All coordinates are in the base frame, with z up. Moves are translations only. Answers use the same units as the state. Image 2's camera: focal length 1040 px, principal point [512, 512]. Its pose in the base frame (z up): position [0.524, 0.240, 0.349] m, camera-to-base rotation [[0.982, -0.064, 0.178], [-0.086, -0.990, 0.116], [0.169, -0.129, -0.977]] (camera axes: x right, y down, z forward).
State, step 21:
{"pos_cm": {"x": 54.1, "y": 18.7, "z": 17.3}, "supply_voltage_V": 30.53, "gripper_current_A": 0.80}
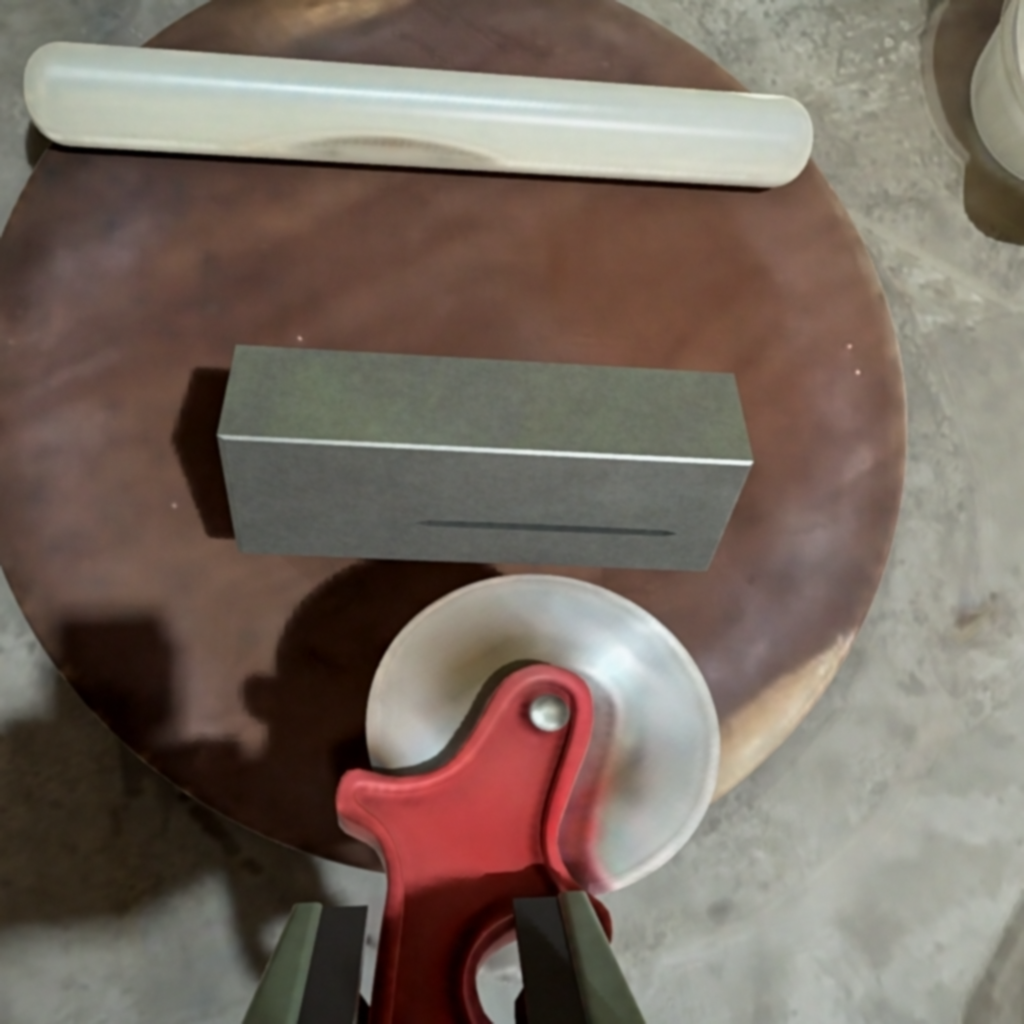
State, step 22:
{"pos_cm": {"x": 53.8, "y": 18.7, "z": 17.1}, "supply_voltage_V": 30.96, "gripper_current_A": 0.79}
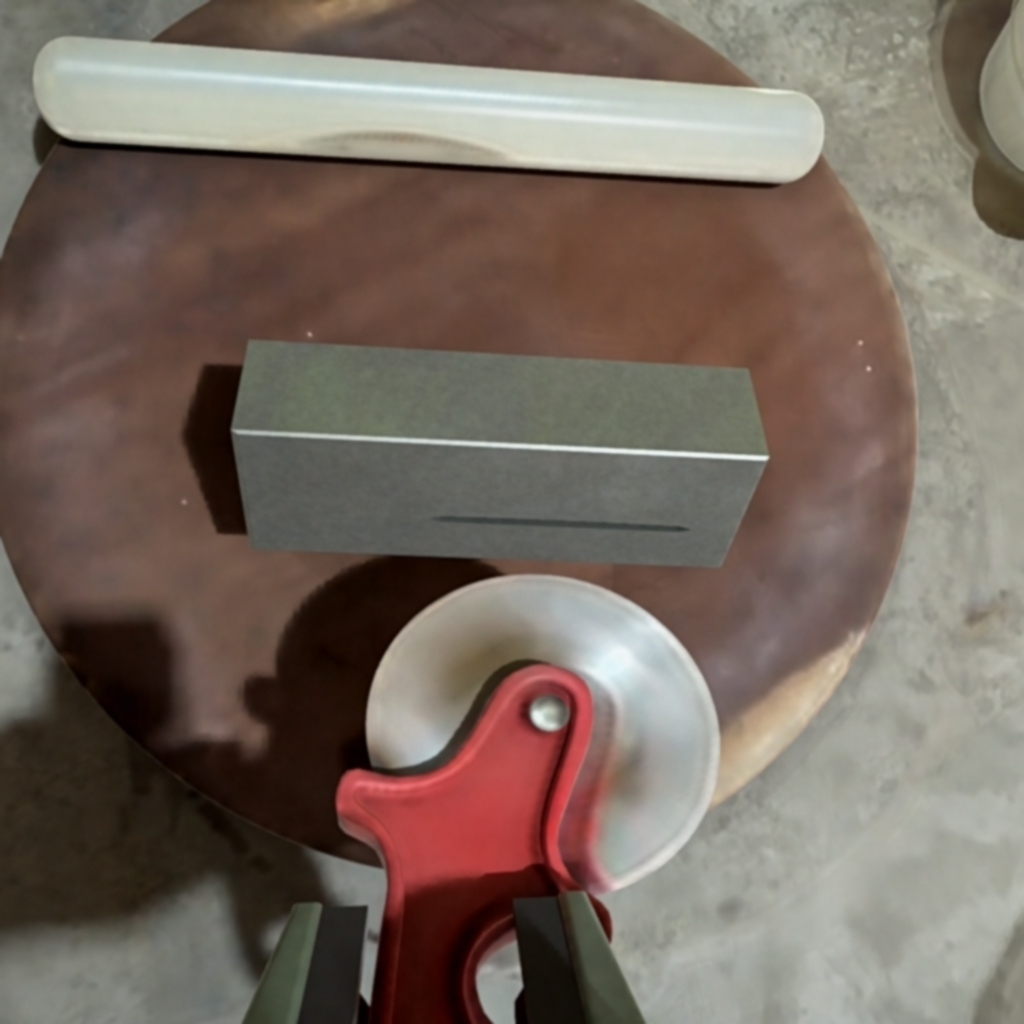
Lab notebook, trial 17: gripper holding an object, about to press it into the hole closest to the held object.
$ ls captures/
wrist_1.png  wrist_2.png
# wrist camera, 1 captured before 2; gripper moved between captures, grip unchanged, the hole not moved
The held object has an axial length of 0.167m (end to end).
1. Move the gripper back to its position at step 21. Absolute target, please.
{"x": 54.1, "y": 18.7, "z": 17.3}
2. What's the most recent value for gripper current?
0.79 A
